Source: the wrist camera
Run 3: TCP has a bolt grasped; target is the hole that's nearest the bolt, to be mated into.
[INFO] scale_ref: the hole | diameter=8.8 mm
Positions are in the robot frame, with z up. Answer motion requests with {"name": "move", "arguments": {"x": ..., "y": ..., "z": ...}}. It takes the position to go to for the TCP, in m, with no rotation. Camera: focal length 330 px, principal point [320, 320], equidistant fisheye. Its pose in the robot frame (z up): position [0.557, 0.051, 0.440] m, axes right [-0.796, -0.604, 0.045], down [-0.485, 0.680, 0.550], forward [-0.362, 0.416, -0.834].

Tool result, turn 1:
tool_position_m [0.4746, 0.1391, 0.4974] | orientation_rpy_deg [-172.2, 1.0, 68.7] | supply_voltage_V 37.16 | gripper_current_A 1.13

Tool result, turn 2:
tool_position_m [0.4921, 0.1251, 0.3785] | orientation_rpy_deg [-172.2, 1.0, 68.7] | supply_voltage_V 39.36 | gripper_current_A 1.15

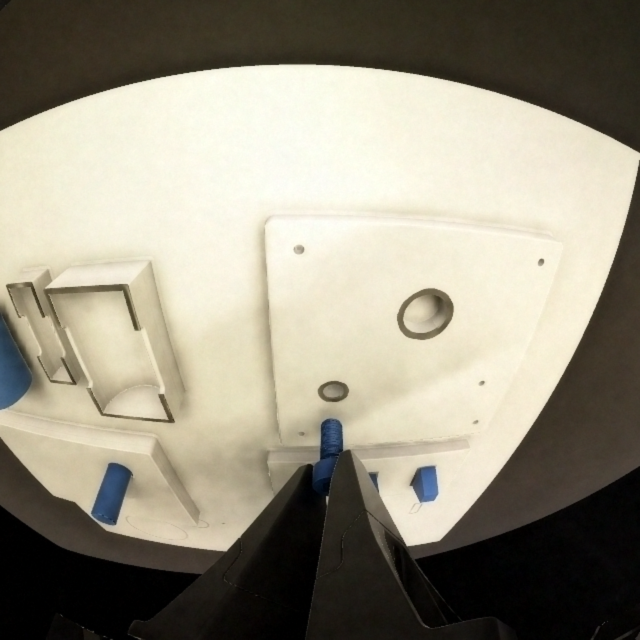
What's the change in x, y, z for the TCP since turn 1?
[0.0175, -0.0140, -0.1189]

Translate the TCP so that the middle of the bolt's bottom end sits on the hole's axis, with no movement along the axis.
{"name": "move", "arguments": {"x": 0.4922, "y": 0.1219, "z": 0.3785}}

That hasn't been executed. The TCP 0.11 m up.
{"name": "move", "arguments": {"x": 0.4921, "y": 0.1251, "z": 0.4885}}
